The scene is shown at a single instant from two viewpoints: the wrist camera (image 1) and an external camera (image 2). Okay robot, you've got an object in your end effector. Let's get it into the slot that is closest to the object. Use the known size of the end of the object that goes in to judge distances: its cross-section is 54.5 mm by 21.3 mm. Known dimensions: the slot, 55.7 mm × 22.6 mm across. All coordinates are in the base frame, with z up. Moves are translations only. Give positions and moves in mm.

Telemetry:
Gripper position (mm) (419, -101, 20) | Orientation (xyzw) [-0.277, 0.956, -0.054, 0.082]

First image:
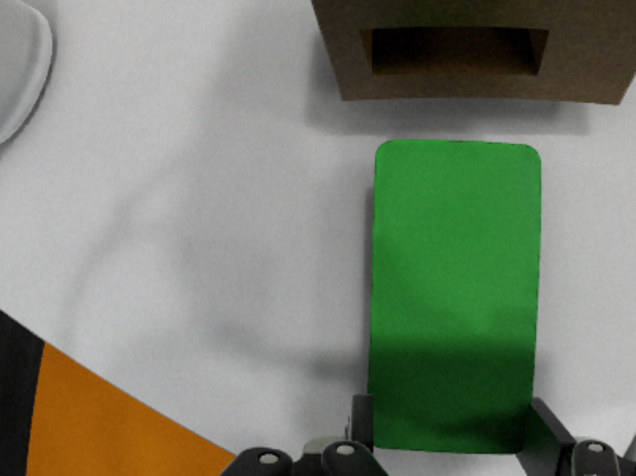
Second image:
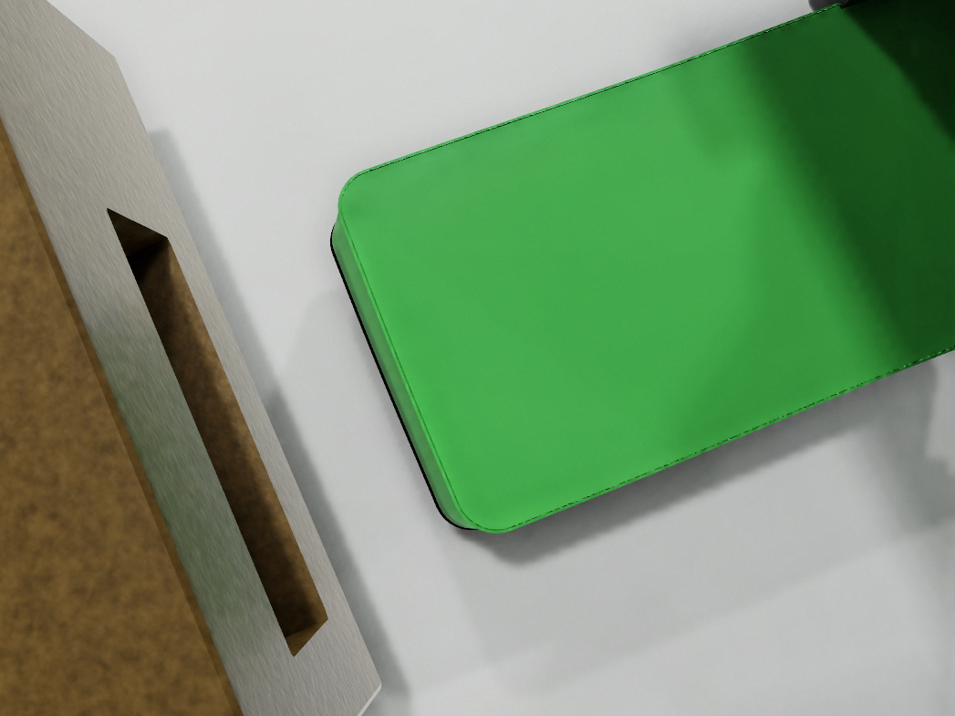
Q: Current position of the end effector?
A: (419, -101, 20)
